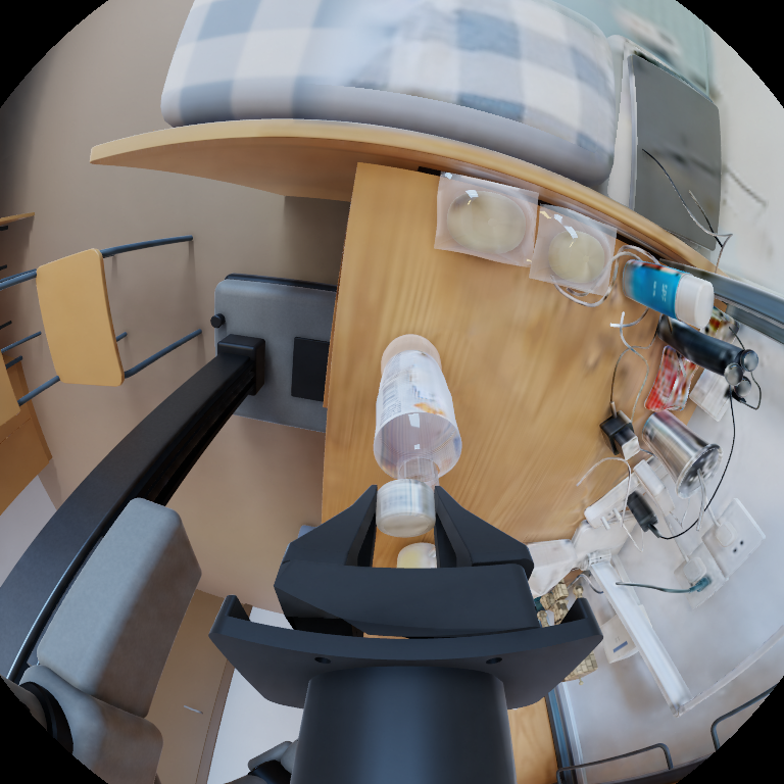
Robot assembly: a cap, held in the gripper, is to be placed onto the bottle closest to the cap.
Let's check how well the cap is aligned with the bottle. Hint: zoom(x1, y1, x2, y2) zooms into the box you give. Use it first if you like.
zoom(320, 390, 480, 550)
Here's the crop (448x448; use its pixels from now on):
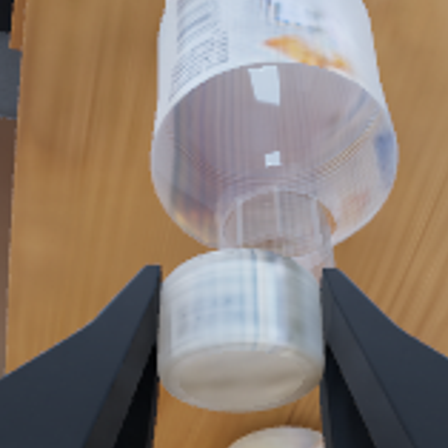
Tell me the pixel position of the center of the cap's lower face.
(239, 288)
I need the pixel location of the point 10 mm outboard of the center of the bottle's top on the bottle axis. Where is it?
(279, 309)
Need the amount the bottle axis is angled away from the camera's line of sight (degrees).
43.9
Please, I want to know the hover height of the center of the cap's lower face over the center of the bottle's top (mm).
16.3
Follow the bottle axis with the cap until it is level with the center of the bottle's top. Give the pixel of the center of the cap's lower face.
(238, 230)
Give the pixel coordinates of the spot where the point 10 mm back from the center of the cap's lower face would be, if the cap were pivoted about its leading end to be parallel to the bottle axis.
(239, 328)
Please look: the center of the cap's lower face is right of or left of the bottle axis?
left
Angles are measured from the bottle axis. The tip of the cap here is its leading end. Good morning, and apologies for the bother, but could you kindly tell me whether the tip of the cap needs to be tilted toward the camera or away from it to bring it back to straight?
Away
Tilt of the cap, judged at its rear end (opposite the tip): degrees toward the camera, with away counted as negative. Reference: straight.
-12.1°
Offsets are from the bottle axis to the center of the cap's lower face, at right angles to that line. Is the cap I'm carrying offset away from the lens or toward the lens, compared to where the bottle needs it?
It's offset toward the lens.
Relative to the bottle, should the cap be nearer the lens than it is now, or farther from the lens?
Farther
